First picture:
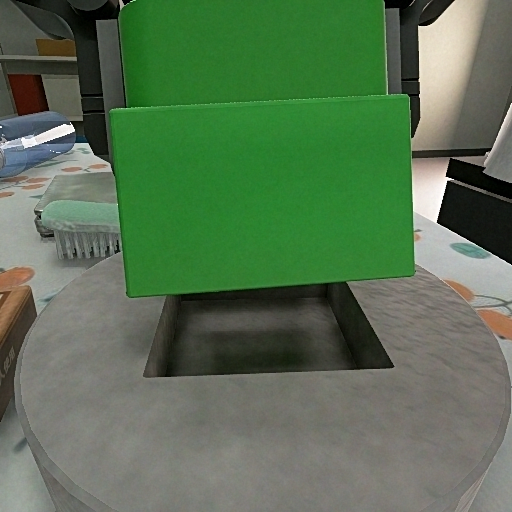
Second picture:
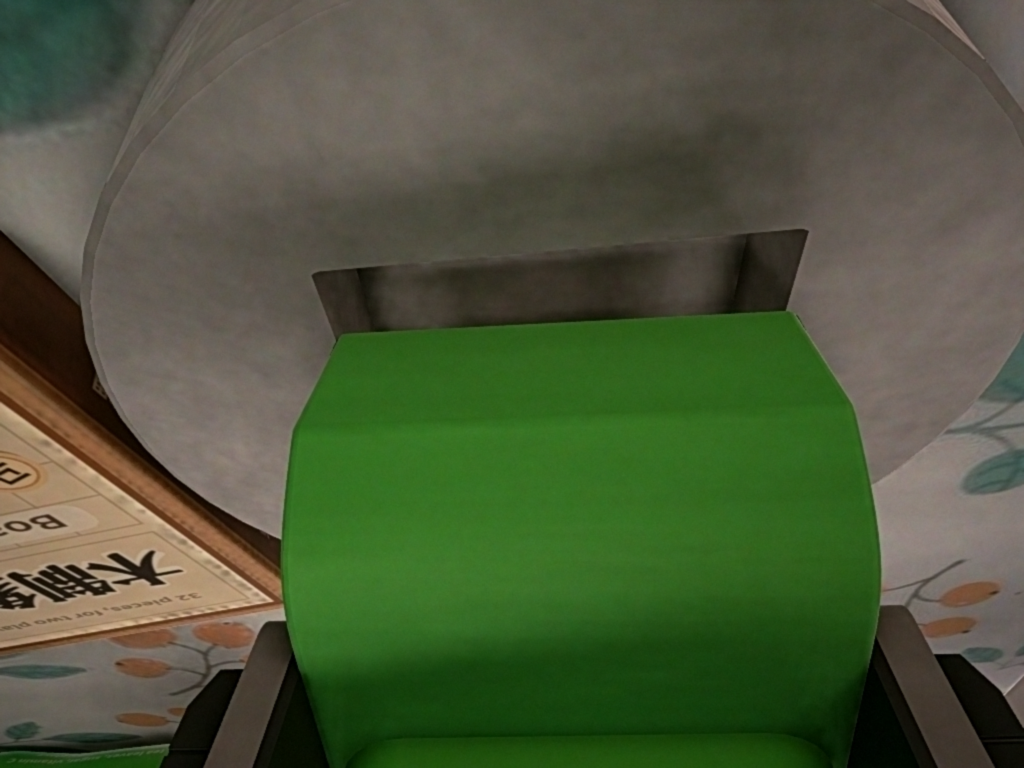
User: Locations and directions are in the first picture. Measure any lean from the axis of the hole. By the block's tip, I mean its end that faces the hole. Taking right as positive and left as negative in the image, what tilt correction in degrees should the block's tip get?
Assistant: -5°
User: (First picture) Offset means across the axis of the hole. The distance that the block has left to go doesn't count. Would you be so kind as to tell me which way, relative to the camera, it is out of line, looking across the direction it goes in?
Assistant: Toward the camera
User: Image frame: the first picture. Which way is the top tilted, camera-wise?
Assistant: Away from the camera.
